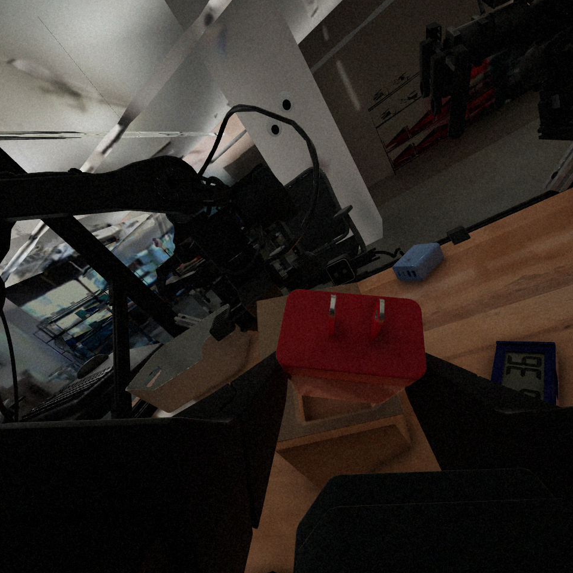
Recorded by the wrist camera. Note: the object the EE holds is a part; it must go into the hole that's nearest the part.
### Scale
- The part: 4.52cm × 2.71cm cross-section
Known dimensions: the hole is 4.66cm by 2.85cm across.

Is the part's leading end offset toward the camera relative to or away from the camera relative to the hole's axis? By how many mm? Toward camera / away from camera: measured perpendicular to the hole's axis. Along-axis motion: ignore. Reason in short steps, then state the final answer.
Leading end at [341, 371], hole at [335, 390]
Gap along the axis ≈ 35.0 mm
Pushed straight in, it lands at [341, 391]
Its miss has a component of 1.5 px toward the camera
Scale that way ≈ 1.64 px/mm
Offset = 1.5 / 1.64 = 0.9 mm
Answer: toward, 0.9 mm

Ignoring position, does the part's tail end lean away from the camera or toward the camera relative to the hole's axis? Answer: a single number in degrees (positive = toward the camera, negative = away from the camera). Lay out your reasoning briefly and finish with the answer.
Leading end at [341, 371]
50 mm back along its center line: [350, 335]
If it were straight, that would be at [341, 321]
The difference has a component of 14.5 px toward the camera
At about 2.58 px/mm, that's 14.5 / 2.58 = 5.6 mm
Its tail end leans asin(5.6 / 50) = 6° that way, so its leading end points away from the camera
Answer: +6

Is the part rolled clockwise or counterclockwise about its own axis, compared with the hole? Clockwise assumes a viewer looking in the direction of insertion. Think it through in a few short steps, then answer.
Across its leading end, its midline runs from [297, 367] to [386, 376]
Matched to the hole, that would run from [297, 380] to [384, 363]
So it's rolled about 17° clockwise
Answer: clockwise

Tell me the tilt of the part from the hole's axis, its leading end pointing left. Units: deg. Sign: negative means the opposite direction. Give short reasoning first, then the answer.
Leading end at [341, 371]
50 mm back along its center line: [350, 335]
If it were straight, that would be at [341, 321]
The difference has a component of 7.6 px right
At about 2.95 px/mm, that's 7.6 / 2.95 = 2.6 mm
Its tail end leans asin(2.6 / 50) = 3° that way, so its leading end points left
Answer: +3

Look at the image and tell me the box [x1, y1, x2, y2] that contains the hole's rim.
[295, 361, 378, 422]

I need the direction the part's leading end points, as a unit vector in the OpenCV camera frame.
[0.01, 0.48, 0.88]

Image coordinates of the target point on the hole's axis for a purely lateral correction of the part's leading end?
[333, 370]
